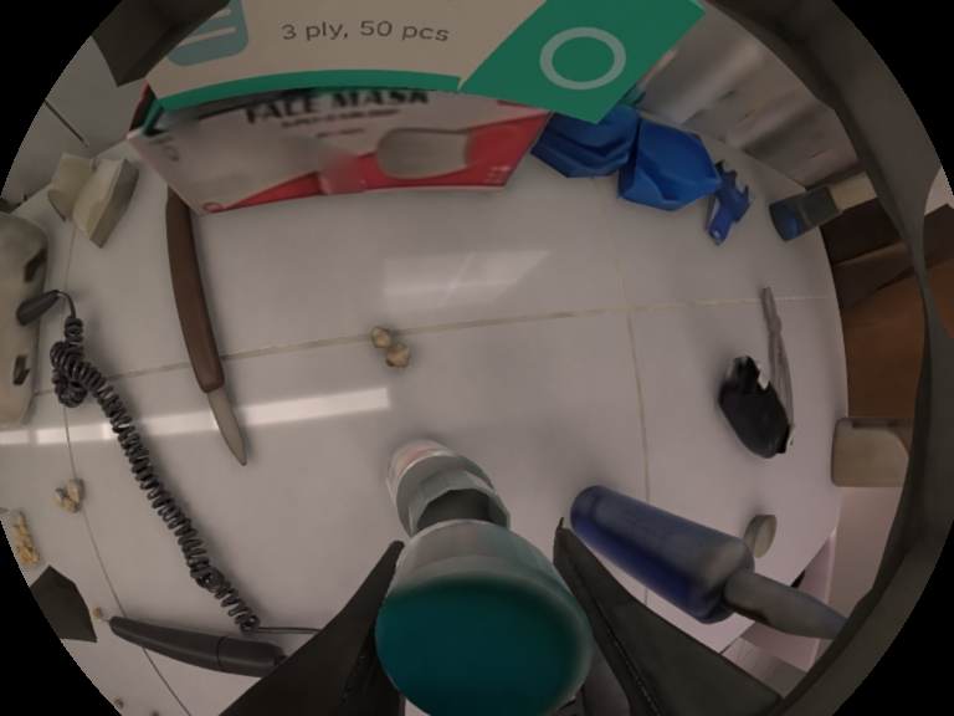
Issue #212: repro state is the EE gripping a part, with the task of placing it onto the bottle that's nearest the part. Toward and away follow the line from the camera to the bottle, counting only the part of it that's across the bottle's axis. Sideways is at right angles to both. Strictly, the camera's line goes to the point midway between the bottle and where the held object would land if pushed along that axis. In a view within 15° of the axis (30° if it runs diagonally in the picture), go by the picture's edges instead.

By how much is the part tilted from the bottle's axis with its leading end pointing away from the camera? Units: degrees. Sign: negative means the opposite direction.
11
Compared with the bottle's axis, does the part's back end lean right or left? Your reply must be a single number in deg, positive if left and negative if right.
12
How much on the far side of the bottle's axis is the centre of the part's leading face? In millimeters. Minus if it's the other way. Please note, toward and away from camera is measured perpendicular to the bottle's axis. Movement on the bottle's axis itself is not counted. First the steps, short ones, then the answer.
Leading end at (478, 604), bottle at (463, 531)
Gap along the axis ≈ 32.9 mm
Pushed straight on, it lands at (452, 545)
Its miss has a component of 8.6 px away from the camera
Scale that way ≈ 2.85 px/mm
Offset = 8.6 / 2.85 = 3.0 mm
So: 3.0
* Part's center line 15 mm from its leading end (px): (476, 641)
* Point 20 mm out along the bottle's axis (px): (479, 561)
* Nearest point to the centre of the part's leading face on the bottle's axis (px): (493, 586)
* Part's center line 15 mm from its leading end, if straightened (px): (498, 646)
